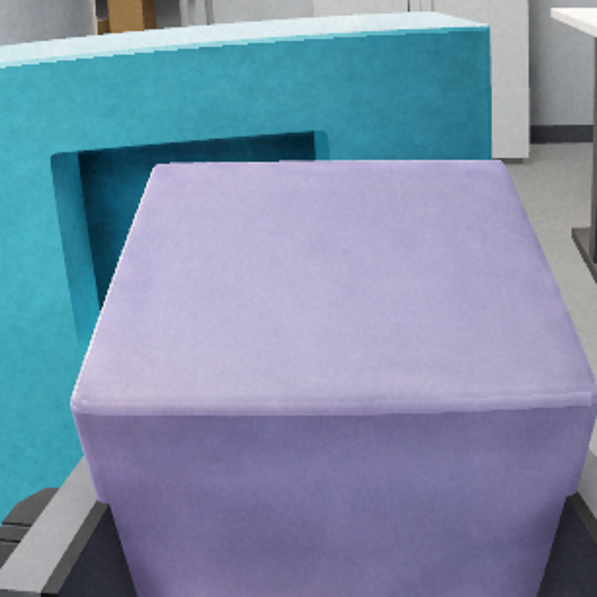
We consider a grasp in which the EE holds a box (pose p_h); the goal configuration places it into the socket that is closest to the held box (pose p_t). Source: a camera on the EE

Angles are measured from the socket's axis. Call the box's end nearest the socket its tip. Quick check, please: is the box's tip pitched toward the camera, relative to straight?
Yes

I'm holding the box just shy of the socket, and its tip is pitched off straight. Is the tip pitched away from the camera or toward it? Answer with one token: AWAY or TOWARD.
TOWARD

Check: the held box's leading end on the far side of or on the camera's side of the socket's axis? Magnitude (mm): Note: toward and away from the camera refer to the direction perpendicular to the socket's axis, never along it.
camera's side, 3.9 mm

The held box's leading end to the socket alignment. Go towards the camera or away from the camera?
away

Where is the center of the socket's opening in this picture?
(200, 271)

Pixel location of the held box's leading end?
(330, 300)

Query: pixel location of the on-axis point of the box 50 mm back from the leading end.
(335, 562)

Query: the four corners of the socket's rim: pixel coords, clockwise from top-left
(49, 153), (327, 129), (340, 377), (88, 398)

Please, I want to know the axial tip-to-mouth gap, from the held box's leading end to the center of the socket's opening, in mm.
29.9 mm

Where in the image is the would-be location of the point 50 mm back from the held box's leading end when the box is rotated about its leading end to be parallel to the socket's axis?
(387, 481)

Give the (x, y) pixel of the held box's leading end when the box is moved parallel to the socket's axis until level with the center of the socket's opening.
(311, 240)

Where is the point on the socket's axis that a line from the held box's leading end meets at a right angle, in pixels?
(195, 338)
